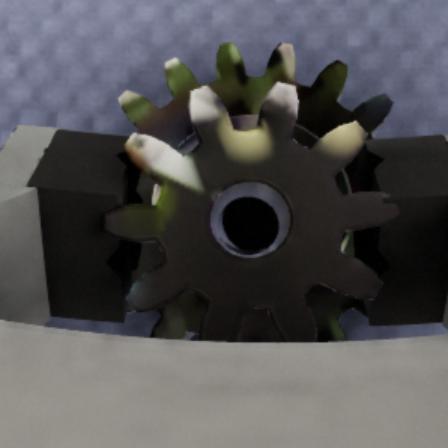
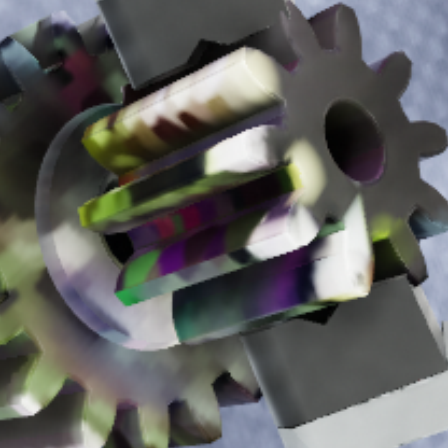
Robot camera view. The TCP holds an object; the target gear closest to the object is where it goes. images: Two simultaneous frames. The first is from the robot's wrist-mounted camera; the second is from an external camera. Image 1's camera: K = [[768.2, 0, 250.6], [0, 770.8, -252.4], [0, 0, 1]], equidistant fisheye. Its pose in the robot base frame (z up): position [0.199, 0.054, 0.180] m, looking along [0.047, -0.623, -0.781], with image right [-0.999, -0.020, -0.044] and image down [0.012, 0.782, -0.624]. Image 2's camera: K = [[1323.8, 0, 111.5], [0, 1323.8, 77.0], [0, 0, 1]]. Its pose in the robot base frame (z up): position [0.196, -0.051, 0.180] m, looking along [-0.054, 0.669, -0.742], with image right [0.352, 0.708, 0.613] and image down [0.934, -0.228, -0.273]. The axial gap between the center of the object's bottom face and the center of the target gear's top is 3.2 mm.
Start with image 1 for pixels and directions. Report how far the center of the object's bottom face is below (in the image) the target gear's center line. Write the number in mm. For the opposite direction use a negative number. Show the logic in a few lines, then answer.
Leading end at [248, 225], target gear at [251, 207]
Gap along the axis ≈ 3.2 mm
Pushed straight on, it lands at [249, 227]
Its miss has a component of 19.2 px toward the bottom of the picture
Scale that way ≈ 7.07 px/mm
Offset = 19.2 / 7.07 = 2.7 mm
Final answer: 2.7
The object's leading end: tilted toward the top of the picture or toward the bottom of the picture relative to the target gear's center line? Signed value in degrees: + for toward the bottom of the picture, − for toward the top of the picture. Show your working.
Leading end at [248, 225]
20 mm back along its center line: [249, 221]
If it were straight, that would be at [238, 216]
The difference has a component of 5.0 px toward the bottom of the picture
At about 8.99 px/mm, that's 5.0 / 8.99 = 0.6 mm
Its rear end leans asin(0.6 / 20) = 2° that way, so its leading end points toward the top of the picture
Final answer: -2
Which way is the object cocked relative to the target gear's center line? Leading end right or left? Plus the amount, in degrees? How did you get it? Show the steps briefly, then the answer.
Leading end at [248, 225]
20 mm back along its center line: [249, 221]
If it were straight, that would be at [238, 216]
The difference has a component of 10.5 px right
At about 9.55 px/mm, that's 10.5 / 9.55 = 1.1 mm
Its rear end leans asin(1.1 / 20) = 3° that way, so its leading end points left
Final answer: 3° left
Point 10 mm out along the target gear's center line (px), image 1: [247, 201]
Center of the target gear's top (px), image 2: [148, 220]
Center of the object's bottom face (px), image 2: [185, 209]
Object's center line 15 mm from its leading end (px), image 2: [281, 170]
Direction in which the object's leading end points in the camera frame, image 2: [-0.61, 0.33, 0.72]
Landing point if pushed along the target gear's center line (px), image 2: [166, 215]
